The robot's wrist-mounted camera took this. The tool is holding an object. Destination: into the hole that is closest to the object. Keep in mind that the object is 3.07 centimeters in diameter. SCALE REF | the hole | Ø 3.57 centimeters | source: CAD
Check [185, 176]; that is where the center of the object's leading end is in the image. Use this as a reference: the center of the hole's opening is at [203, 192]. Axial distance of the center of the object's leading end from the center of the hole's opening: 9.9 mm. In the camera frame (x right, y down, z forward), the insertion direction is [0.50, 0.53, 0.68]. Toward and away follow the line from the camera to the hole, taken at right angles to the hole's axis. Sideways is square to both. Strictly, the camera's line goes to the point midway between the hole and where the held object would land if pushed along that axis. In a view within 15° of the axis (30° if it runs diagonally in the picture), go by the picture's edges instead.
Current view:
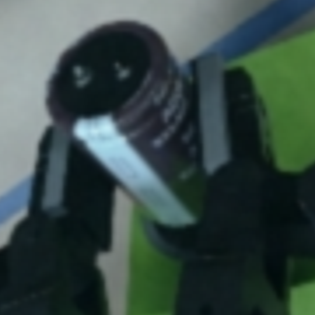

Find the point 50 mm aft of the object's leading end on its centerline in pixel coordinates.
[102, 73]
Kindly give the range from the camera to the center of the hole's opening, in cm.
19.6 cm
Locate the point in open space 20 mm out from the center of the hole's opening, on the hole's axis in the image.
[167, 157]
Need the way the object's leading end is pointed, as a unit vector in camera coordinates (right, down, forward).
[0.37, 0.51, 0.78]
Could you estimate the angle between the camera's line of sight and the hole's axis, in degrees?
42°
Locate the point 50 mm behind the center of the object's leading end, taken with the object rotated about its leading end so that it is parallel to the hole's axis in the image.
[76, 70]
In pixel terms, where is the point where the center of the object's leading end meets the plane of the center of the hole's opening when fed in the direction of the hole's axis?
[202, 192]
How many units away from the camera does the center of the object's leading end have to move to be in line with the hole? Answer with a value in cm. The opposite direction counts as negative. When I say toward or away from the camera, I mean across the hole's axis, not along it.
0.00
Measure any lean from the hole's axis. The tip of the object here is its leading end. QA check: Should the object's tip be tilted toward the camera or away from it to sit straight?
The tip should be tilted 8° toward the camera.
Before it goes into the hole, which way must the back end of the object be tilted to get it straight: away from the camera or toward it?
The back end must be tilted 8° away from the camera.
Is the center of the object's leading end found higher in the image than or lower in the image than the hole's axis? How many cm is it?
lower, 0.03 cm
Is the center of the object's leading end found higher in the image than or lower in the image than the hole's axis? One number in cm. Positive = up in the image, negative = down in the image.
-0.03
